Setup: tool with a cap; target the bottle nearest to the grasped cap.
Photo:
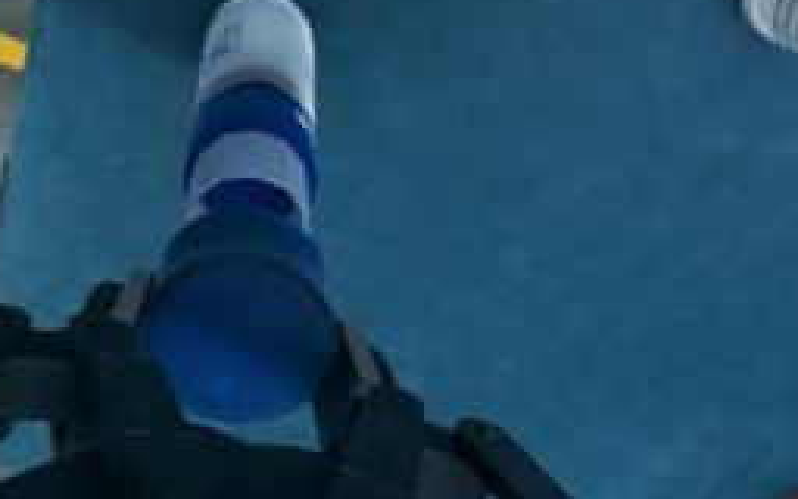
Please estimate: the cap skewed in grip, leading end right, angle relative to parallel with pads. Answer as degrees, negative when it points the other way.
-0.2
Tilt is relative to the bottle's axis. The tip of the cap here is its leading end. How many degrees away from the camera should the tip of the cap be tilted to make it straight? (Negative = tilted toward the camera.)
-6.5°
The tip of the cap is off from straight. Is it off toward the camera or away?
away
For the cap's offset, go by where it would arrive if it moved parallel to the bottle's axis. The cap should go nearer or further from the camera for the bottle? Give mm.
Further, 3.1 mm.
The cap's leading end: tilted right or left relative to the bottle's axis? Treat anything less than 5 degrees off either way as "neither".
neither
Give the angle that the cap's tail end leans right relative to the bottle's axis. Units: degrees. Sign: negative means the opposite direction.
0.0
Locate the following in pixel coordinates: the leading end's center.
(242, 284)
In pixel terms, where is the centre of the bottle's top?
(246, 228)
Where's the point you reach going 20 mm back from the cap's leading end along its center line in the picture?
(239, 323)
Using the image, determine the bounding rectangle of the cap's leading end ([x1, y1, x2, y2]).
[158, 206, 327, 353]
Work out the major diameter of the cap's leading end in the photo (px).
169 px
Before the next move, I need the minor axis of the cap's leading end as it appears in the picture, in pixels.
147 px
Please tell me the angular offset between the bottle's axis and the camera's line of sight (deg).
32.0 degrees
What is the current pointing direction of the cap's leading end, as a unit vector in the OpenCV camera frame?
[0.03, -0.54, 0.84]
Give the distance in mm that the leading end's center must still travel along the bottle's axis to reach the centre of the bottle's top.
33.7 mm
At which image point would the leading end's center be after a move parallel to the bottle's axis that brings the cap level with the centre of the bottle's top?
(246, 220)
